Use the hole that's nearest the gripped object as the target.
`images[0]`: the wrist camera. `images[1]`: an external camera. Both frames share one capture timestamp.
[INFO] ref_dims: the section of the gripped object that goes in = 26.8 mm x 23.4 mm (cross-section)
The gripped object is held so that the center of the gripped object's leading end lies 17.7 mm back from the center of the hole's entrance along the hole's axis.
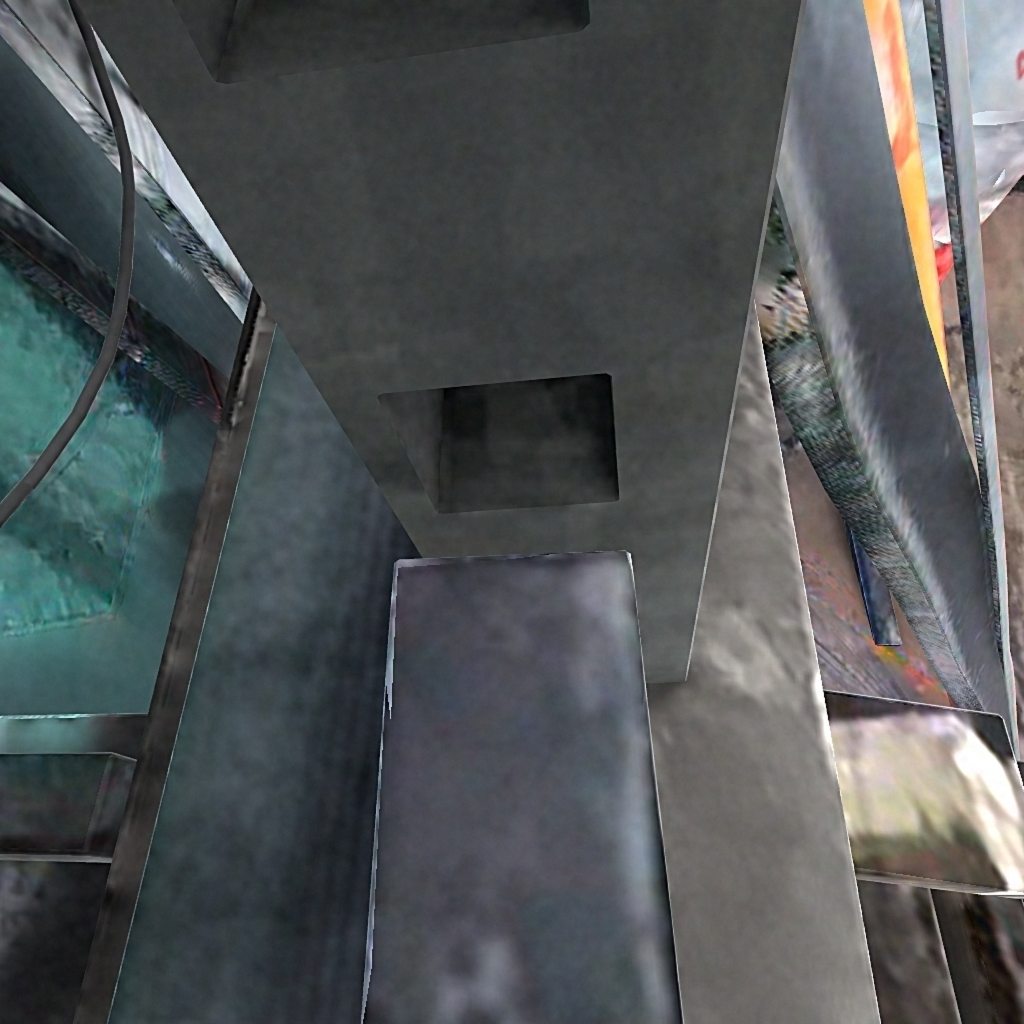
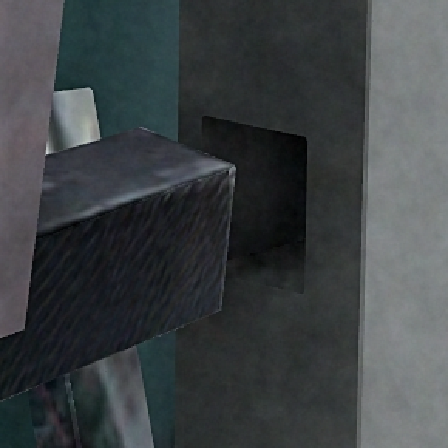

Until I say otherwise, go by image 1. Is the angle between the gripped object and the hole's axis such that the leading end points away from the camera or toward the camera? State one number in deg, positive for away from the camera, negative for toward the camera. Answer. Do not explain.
-4
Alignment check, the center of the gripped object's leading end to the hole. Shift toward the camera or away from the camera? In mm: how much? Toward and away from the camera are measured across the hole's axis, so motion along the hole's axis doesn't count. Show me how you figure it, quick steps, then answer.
Image 1: leading end at (510, 594), hole at (511, 453)
Image 2: leading end at (182, 217), hole at (252, 204)
Let g be the gap along the axis, d the offset away from image 1's camera, and s the offset to the right in image 1
s ≈ -0.1 mm
In image 1 it looks 14.7 mm out along the axis: 0.85 g + 0.52 d = 14.7
In image 2 it looks -0.7 mm across the axis (down is positive): 0.87 d + 0.49 s = -0.7
Solving: g = 17.8 mm, d = -0.7 mm
Final answer: 0.7 mm away
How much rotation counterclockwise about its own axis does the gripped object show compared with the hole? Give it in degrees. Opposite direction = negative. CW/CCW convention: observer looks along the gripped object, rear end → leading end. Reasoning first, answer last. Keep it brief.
Across its leading end, its midline runs from (408, 595) to (612, 593)
Matched to the hole, that would run from (411, 600) to (613, 587)
So it's rolled about 10° clockwise
Final answer: -10
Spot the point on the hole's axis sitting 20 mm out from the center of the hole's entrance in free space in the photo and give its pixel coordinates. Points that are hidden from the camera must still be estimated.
(511, 617)
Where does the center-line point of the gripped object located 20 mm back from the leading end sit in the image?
(514, 795)
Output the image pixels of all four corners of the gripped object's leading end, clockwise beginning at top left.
(393, 550), (632, 547), (597, 626), (420, 628)
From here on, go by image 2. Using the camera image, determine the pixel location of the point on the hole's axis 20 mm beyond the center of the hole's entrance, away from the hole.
(173, 224)
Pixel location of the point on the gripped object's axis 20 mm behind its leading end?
(100, 246)
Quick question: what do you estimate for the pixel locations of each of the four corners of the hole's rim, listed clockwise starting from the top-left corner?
(201, 115), (307, 137), (304, 294), (199, 268)
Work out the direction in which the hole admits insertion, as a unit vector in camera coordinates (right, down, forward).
[0.61, -0.16, 0.77]
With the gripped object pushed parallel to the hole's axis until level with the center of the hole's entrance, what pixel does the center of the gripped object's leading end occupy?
(252, 200)
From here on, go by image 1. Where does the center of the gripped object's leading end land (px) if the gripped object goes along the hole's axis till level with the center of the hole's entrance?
(510, 450)
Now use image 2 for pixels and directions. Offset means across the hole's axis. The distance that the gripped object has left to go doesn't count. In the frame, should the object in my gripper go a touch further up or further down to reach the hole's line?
down
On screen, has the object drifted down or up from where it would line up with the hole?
Up
